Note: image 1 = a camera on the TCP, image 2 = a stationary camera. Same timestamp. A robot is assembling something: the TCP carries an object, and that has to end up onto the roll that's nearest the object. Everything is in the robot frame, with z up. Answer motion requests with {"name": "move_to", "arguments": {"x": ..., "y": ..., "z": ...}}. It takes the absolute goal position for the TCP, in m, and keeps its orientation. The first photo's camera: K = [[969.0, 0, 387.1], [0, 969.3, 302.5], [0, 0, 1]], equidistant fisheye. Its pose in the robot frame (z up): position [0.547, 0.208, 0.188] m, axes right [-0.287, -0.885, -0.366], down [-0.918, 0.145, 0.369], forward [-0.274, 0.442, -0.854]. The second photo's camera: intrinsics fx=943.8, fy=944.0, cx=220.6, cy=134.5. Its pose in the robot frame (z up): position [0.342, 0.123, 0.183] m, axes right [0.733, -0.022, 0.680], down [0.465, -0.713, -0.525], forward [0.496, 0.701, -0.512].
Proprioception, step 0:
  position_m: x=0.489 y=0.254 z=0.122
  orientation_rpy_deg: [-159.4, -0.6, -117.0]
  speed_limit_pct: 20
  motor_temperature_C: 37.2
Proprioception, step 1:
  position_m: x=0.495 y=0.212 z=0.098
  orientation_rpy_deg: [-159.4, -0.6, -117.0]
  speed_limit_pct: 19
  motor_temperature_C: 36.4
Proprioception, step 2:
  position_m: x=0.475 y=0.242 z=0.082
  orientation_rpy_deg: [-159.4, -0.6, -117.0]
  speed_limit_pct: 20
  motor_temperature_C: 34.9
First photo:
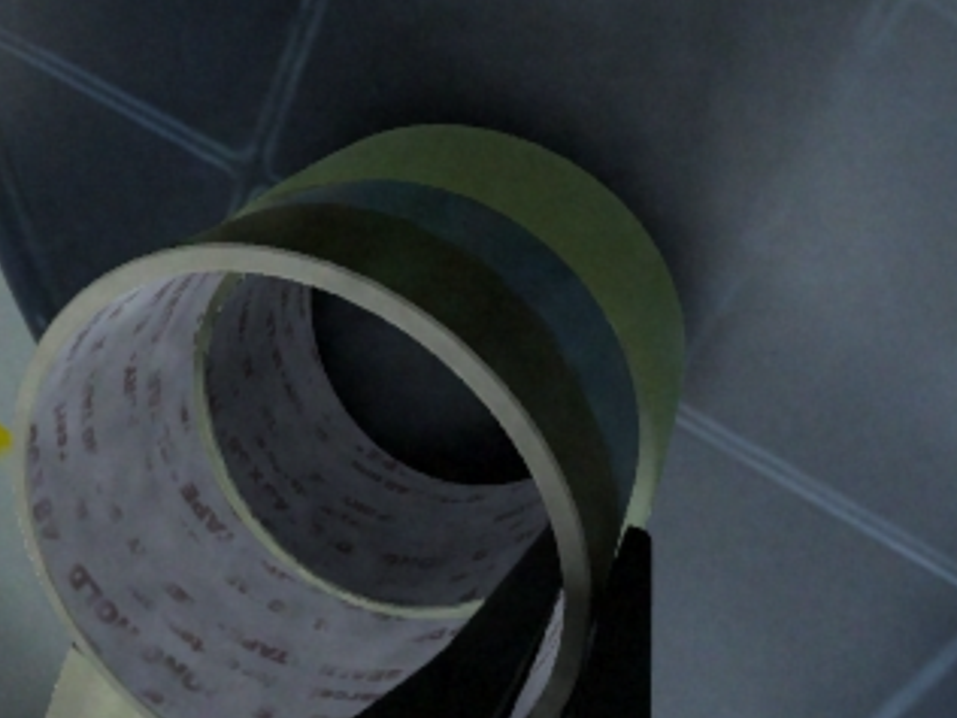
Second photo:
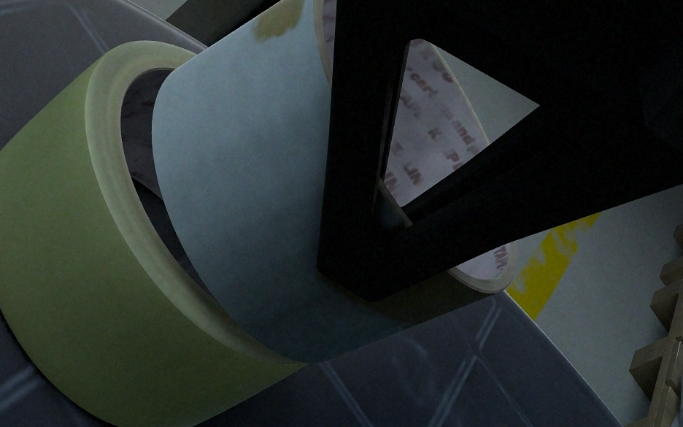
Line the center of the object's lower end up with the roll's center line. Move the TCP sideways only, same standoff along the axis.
{"name": "move_to", "arguments": {"x": 0.469, "y": 0.247, "z": 0.082}}

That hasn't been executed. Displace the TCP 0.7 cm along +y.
{"name": "move_to", "arguments": {"x": 0.475, "y": 0.249, "z": 0.082}}
